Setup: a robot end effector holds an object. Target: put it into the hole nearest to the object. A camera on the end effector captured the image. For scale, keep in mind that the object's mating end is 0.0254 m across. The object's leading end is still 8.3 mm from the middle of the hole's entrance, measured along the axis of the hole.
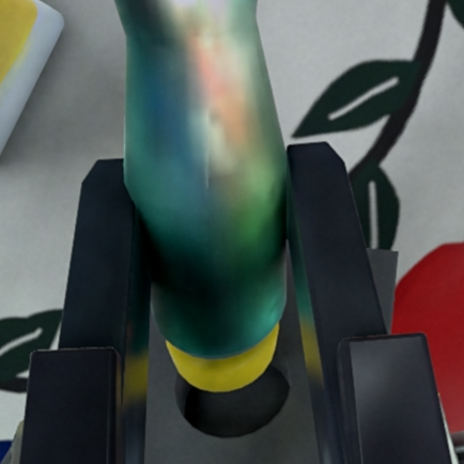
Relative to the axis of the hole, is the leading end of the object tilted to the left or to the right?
left

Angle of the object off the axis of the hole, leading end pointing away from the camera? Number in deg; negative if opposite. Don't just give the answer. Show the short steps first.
If it were straight, the object would be seen about 36° from end-on
It's seen about 40° from end-on
Its back end leans 40 - 36 = 4° further from the camera, so its leading end points nearer to the camera
Final answer: -4

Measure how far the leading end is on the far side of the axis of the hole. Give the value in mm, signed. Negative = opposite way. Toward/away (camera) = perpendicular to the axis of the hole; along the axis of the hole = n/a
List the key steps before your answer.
Leading end at [225, 352], hole at [232, 379]
Gap along the axis ≈ 8.3 mm
Pushed straight in, it lands at [230, 372]
Its miss has a component of 7.5 px further from the camera
Scale that way ≈ 3.66 px/mm
Offset = 7.5 / 3.66 = 2.0 mm
Final answer: 2.0
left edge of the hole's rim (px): [173, 396]
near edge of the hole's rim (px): [246, 435]
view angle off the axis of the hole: 33 degrees
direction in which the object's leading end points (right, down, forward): [0.10, 0.80, 0.59]
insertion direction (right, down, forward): [0.13, 0.75, 0.64]
